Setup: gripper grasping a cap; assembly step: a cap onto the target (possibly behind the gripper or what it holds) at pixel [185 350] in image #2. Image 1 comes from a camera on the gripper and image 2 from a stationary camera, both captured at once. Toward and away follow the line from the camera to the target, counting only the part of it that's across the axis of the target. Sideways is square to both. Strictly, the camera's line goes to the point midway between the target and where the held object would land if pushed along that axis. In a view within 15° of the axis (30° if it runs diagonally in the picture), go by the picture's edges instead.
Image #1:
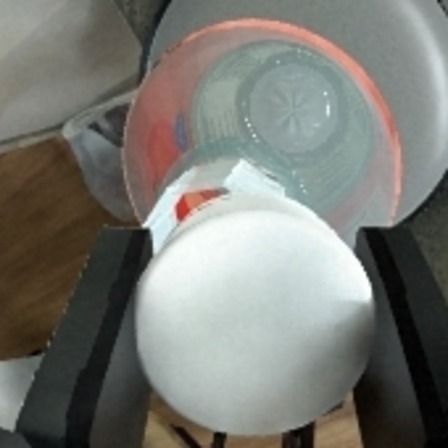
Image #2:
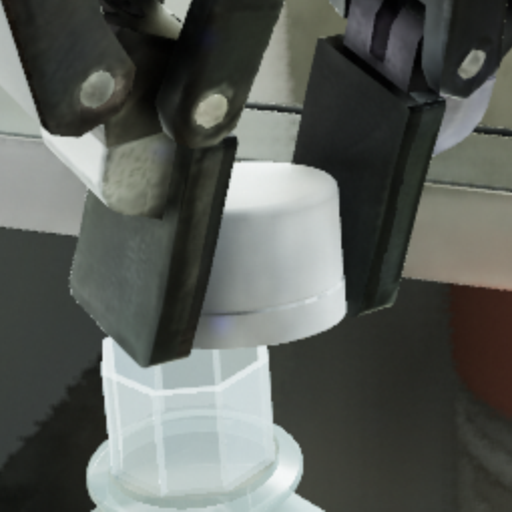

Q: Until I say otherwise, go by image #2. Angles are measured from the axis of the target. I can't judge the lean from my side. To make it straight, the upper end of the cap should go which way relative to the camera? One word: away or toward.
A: toward
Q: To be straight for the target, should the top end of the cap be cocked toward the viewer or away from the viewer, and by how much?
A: Toward the viewer, 12.7°
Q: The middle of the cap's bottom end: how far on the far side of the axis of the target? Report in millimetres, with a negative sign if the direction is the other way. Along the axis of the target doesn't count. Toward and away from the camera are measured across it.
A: 1
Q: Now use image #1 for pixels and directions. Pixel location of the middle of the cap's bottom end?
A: (251,288)
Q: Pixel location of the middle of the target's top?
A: (211,252)
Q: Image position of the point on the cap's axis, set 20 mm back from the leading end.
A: (253,334)
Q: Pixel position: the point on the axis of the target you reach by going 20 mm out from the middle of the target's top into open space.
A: (180,308)
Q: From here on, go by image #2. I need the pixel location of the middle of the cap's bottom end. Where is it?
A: (239,317)
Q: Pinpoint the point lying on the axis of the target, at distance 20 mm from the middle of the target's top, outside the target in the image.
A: (174,228)
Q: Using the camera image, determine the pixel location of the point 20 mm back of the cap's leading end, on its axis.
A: (231,184)
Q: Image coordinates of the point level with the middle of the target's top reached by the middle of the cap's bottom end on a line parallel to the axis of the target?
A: (241,343)
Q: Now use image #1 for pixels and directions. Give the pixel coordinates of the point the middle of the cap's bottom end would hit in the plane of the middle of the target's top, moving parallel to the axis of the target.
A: (254,277)
